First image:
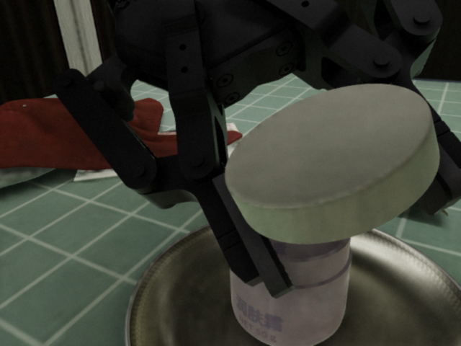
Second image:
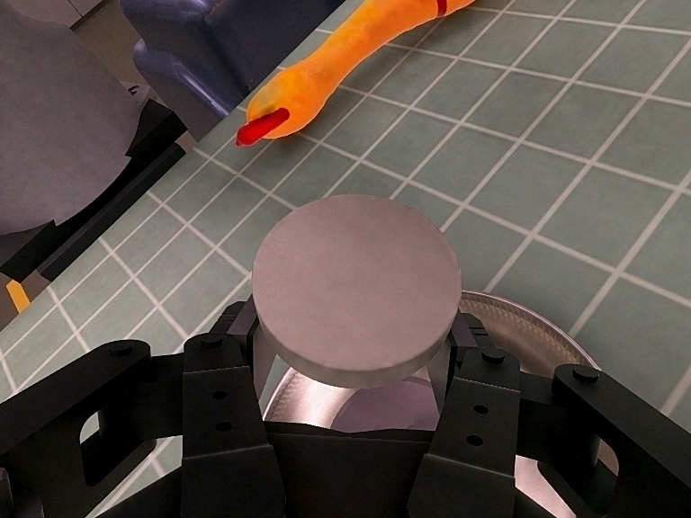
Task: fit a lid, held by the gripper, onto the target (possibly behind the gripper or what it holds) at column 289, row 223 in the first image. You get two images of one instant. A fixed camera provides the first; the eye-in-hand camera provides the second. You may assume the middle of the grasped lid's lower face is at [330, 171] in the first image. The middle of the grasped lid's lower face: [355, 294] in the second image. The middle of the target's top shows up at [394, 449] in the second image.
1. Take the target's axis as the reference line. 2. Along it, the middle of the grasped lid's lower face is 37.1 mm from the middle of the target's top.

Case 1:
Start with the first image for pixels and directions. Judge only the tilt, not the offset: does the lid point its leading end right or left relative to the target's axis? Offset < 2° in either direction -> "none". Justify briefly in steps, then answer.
Leading end at [330, 171]
10 mm back along its center line: [318, 141]
If it were straight, that would be at [332, 136]
The difference has a component of 14.3 px left
At about 3.99 px/mm, that's 14.3 / 3.99 = 3.6 mm
Its tail end leans asin(3.6 / 10) = 21° that way, so its leading end points right
So: right
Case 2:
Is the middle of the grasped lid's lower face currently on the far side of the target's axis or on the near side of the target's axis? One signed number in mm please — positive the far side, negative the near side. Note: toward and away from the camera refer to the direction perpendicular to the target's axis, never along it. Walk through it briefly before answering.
The first image: leading end at [330, 171], target at [289, 223]
The second image: leading end at [355, 294], target at [394, 449]
Let g be the gap along the axis, d the offset away from the first image's camera, and s the offset to the right in the first image
s ≈ 11.6 mm
In the first image it looks 14.4 mm out along the axis: 0.83 g + 0.56 d - 0.03 s = 14.4
In the second image it looks -23.8 mm across the axis (down is positive): 0.95 d + 0.3 s = -23.8
Solving: g = 37.1 mm, d = -28.7 mm
So: -28.7
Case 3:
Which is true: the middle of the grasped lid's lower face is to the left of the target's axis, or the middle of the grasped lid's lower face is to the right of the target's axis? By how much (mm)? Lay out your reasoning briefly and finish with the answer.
Leading end at [330, 171], target at [289, 223]
Gap along the axis ≈ 37.1 mm
Pushed straight on, it lands at [321, 277]
Its miss has a component of 34.1 px right
Scale that way ≈ 2.94 px/mm
Offset = 34.1 / 2.94 = 11.6 mm
So: right, 11.6 mm
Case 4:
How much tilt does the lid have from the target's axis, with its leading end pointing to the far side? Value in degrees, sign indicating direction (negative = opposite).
9
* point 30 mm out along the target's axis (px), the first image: [292, 151]
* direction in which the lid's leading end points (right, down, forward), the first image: [0.42, 0.77, 0.47]
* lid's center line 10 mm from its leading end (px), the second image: [356, 274]
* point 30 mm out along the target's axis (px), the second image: [357, 417]
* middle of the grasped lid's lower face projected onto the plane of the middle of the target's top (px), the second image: [396, 351]
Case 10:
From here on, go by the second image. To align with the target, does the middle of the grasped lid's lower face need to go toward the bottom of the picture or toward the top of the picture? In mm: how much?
down, 30.8 mm
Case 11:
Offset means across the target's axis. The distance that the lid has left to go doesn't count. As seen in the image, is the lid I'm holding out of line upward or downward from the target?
upward
